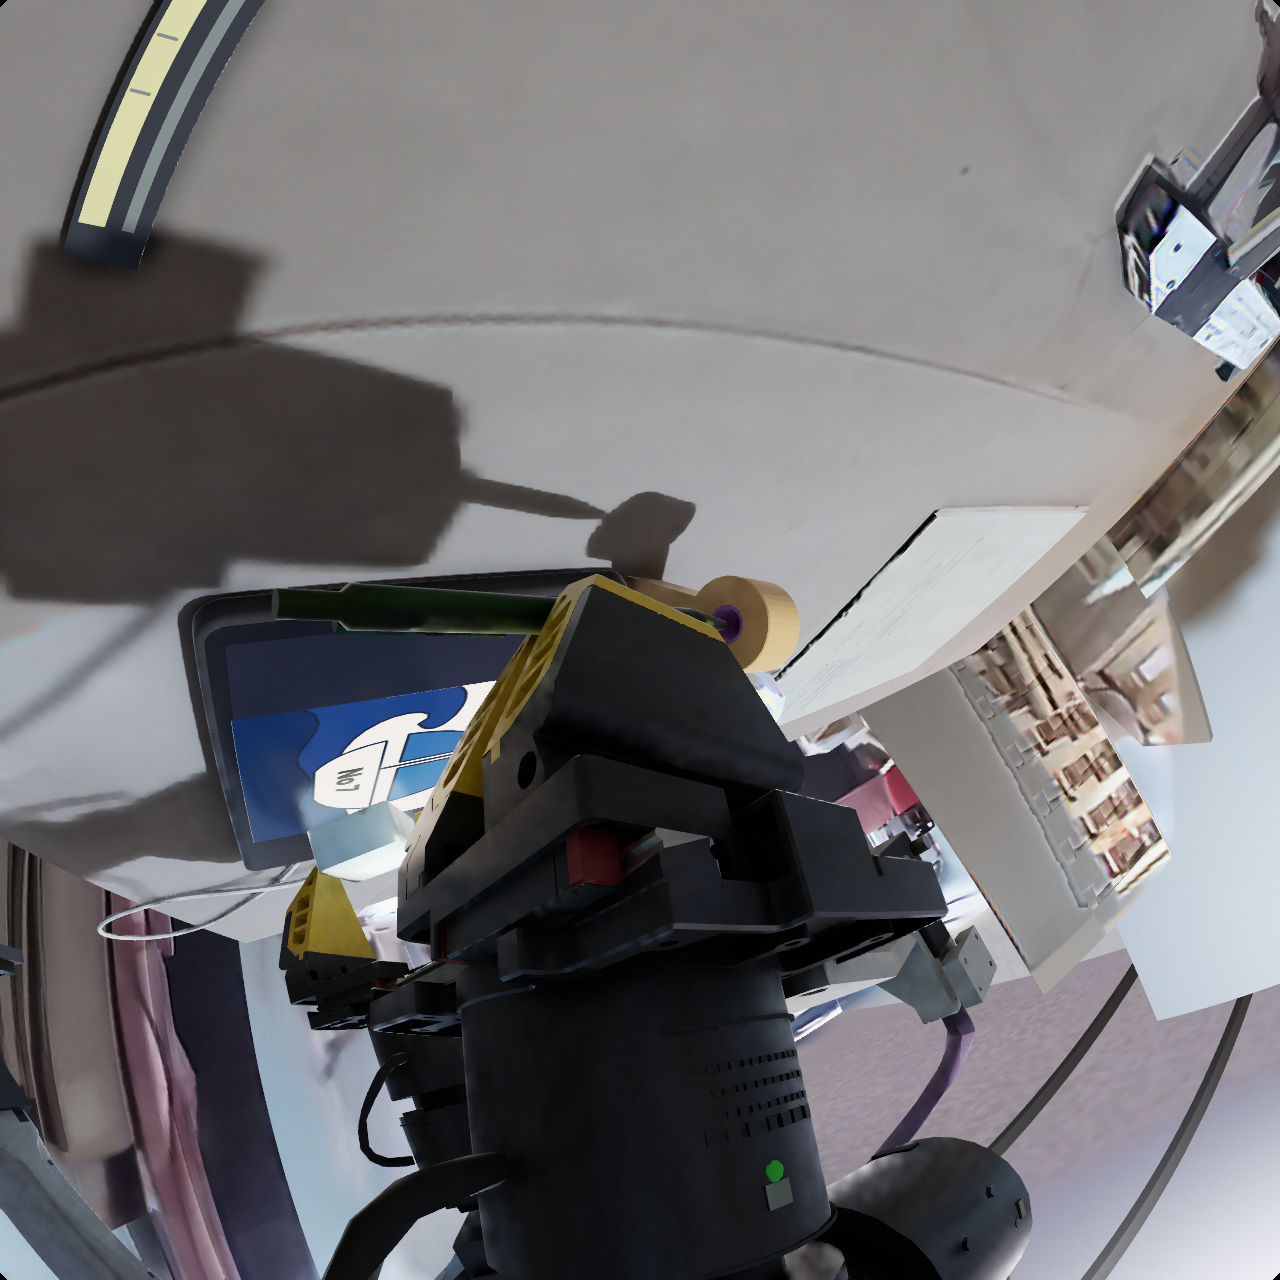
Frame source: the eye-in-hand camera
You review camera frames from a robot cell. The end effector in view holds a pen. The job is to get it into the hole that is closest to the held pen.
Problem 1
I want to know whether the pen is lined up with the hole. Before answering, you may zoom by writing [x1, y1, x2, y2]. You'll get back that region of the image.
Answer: [680, 580, 780, 680]
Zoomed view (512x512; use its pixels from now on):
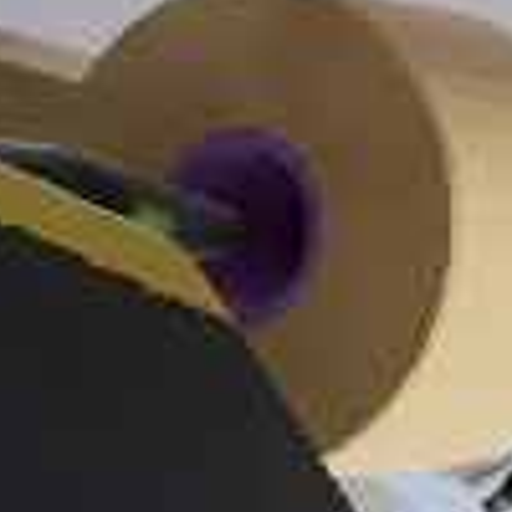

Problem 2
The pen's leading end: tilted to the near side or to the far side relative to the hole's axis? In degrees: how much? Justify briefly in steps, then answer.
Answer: If it were straight, the pen would be seen about 34° from end-on
It's seen about 34° from end-on
Its rear end leans 34 - 34 = 0°
So: 0°

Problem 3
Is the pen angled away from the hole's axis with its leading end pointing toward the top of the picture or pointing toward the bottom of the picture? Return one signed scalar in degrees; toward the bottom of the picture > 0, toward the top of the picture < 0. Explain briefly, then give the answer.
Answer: Leading end at (231, 231)
10 mm back along its center line: (145, 226)
If it were straight, that would be at (146, 226)
The difference has a component of 0.2 px toward the bottom of the picture
At about 15.39 px/mm, that's 0.2 / 15.39 = 0.0 mm
Its rear end leans asin(0.0 / 10) = 0° that way
So: 0

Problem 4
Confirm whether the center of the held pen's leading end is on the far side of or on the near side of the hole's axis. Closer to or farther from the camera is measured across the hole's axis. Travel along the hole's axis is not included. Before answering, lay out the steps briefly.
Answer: Leading end at (231, 231), hole at (236, 228)
Gap along the axis ≈ 6.1 mm
Pushed straight in, it lands at (281, 234)
Its miss has a component of 44.5 px to the near side
Scale that way ≈ 12.02 px/mm
Offset = 44.5 / 12.02 = 3.7 mm
So: Near side

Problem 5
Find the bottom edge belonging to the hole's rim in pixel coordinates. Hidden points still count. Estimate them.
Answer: (231, 313)

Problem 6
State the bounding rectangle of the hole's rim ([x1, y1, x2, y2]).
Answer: [167, 144, 307, 312]

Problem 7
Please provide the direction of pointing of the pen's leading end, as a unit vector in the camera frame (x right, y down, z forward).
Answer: [0.67, 0.01, 0.74]

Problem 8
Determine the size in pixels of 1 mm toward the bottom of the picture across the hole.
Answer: 14.3

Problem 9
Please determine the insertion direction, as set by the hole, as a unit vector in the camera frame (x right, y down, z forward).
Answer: [0.66, 0.01, 0.75]

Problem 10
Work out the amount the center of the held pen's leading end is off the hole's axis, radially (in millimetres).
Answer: 3.7
